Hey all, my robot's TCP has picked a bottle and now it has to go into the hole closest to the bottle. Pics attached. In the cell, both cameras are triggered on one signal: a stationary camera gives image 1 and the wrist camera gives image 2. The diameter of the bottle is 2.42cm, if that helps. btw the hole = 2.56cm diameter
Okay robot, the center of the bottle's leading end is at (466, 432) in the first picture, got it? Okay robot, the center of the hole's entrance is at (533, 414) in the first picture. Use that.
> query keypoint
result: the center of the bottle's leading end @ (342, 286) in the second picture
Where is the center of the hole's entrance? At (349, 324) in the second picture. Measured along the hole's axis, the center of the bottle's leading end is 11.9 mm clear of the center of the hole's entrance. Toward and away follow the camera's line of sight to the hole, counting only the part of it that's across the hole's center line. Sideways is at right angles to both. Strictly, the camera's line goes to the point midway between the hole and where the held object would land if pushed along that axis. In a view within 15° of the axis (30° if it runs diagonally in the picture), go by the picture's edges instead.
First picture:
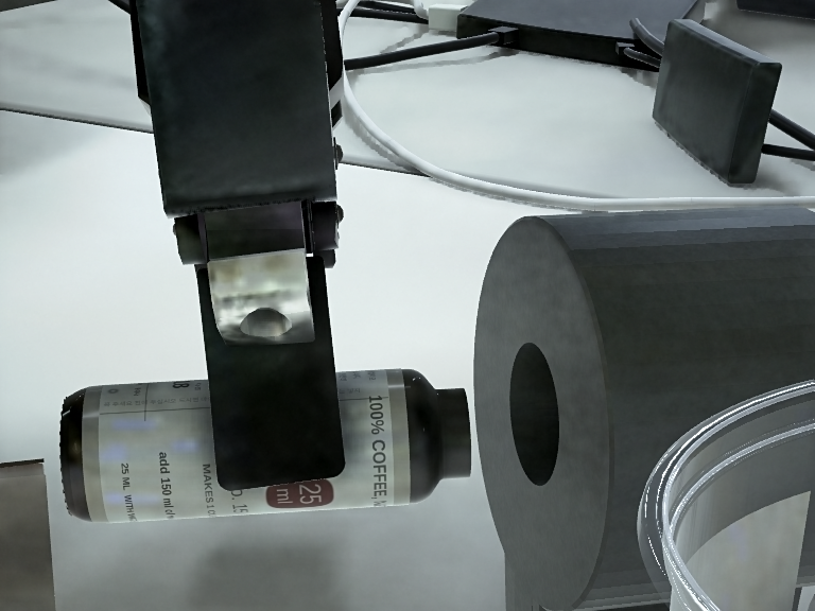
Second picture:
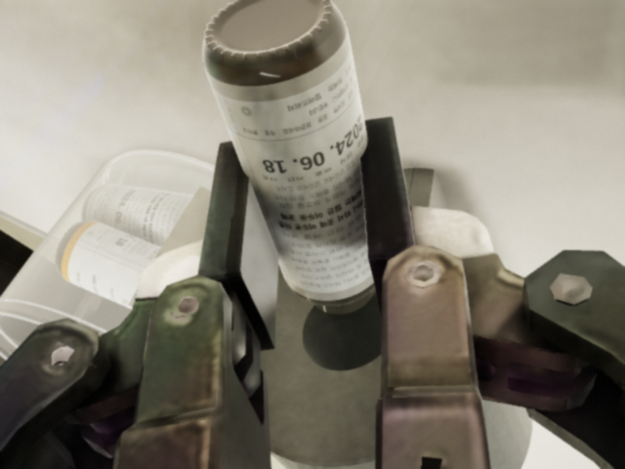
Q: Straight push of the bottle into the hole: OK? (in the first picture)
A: No. Tilt the bottle's rear end 11 degrees toward the viewer, pivoting on its leading end. Shift the bottle 2.4 mm toward the top of the picture and 2.8 mm toward the viewer. Then guide it straight in.
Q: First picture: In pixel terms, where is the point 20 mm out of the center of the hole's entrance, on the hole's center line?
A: (425, 422)
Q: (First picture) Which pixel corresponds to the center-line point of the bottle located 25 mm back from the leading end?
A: (325, 440)
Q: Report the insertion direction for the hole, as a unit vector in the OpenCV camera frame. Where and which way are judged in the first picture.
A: [0.96, -0.05, 0.26]
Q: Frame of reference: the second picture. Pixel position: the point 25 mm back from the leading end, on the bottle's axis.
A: (322, 213)
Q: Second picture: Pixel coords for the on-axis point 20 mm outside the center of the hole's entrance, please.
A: (318, 277)
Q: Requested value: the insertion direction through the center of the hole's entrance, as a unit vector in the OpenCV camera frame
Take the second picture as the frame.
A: [0.39, 0.63, 0.67]
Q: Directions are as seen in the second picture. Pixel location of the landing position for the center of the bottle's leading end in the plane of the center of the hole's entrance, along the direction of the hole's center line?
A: (359, 313)
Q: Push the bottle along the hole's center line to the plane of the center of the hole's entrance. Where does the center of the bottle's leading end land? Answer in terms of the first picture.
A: (529, 427)
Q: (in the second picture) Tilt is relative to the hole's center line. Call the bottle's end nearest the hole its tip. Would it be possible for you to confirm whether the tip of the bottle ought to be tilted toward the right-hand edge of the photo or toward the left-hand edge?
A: It ought to be tilted toward the right-hand edge.
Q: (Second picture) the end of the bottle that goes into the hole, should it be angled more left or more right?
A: right
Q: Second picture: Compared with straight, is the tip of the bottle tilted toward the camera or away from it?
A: The tip is tilted 5° away from the camera.
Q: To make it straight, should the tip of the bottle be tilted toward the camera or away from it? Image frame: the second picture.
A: The tip should be tilted 5° toward the camera.
